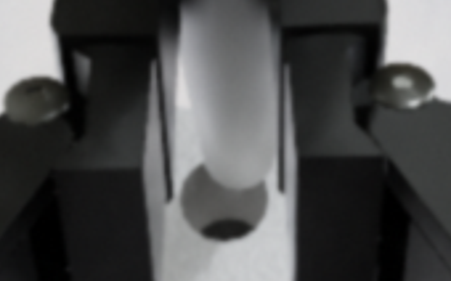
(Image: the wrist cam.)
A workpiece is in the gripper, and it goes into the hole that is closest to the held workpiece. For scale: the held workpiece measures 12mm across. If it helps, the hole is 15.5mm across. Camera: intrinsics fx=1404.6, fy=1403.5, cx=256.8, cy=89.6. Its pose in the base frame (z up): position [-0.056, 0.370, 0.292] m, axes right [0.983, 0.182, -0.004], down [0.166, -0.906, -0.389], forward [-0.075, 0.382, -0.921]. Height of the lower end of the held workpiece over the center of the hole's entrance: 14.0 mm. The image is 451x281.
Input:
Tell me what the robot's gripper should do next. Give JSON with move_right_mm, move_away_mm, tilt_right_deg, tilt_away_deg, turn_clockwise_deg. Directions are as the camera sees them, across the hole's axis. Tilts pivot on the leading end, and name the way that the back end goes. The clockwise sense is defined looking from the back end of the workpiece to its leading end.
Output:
{"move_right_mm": -3.0, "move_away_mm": -2.9, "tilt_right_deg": 0, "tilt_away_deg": 12, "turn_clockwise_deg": 0}
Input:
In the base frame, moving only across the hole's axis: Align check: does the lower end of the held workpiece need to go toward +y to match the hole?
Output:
No
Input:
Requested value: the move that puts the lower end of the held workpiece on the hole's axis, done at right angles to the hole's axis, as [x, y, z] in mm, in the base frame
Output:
[-2.2, -3.6, 0.0]
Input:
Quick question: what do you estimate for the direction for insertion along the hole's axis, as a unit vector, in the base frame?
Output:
[0.00, 0.00, -1.00]
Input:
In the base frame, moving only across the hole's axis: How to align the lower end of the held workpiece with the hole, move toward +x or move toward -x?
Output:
-x
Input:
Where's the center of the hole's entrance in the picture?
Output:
(224, 198)
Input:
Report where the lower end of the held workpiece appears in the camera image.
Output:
(239, 154)
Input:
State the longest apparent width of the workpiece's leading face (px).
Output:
73 px
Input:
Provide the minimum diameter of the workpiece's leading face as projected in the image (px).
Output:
70 px
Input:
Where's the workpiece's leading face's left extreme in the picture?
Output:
(202, 156)
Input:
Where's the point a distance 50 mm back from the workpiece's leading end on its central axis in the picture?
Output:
(235, 98)
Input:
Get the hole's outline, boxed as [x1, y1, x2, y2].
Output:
[180, 157, 267, 240]
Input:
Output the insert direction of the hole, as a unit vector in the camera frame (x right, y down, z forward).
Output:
[0.00, 0.39, 0.92]
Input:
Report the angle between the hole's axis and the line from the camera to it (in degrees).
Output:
19°
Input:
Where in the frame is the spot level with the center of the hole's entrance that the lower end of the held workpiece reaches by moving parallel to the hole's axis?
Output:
(240, 181)
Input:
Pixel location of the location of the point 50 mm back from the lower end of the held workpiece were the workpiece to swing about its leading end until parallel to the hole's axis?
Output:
(233, 26)
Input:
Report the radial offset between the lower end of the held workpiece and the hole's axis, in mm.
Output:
4 mm
